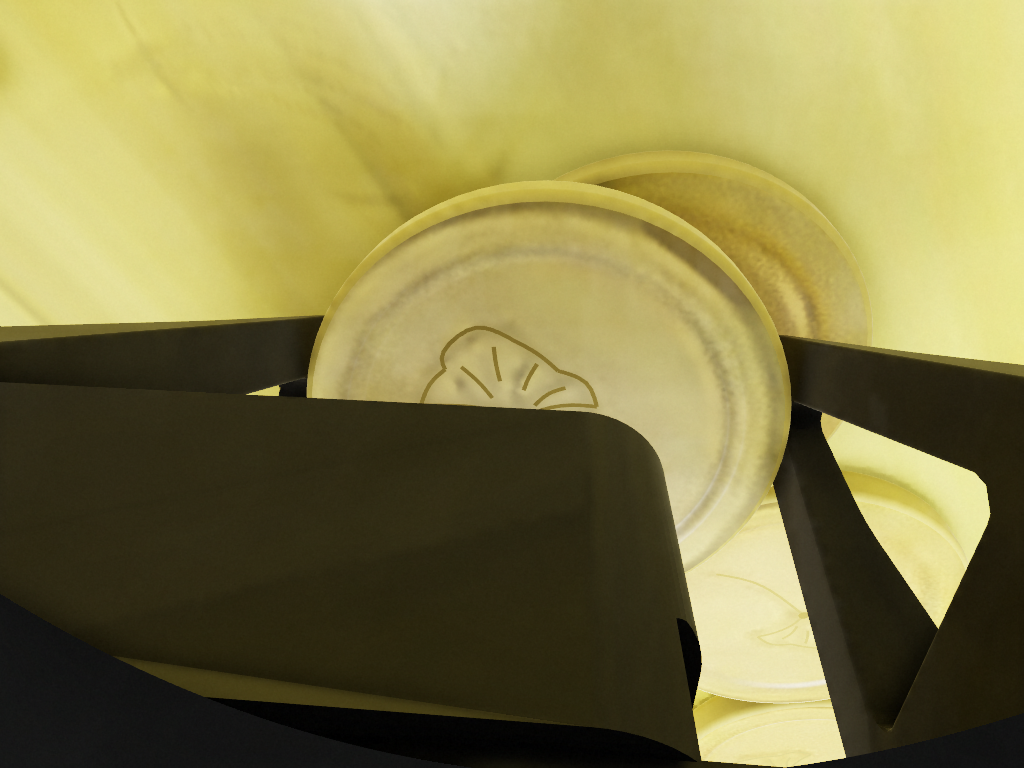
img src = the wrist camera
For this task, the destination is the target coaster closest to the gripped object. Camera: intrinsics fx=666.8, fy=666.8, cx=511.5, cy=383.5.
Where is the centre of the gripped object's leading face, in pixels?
(543, 409)
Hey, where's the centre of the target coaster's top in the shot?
(651, 374)
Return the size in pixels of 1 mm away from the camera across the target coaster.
4.4
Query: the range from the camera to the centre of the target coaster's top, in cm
12.9 cm
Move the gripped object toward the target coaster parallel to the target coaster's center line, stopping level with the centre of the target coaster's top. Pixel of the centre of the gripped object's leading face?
(547, 369)
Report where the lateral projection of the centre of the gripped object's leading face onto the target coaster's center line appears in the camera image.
(657, 415)
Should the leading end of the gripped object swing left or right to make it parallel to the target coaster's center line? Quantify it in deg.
Right, 1.3°
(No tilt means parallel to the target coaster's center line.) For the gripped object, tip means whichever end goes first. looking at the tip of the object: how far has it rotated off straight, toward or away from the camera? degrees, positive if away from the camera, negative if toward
+6.3°
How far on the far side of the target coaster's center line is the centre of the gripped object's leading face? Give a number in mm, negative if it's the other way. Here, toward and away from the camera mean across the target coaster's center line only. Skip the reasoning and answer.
-2.1
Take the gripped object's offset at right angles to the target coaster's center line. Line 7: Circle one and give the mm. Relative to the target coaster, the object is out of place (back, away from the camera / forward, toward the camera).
Forward, toward the camera, 2.1 mm
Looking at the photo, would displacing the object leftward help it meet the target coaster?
No
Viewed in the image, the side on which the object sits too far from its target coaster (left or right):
Left
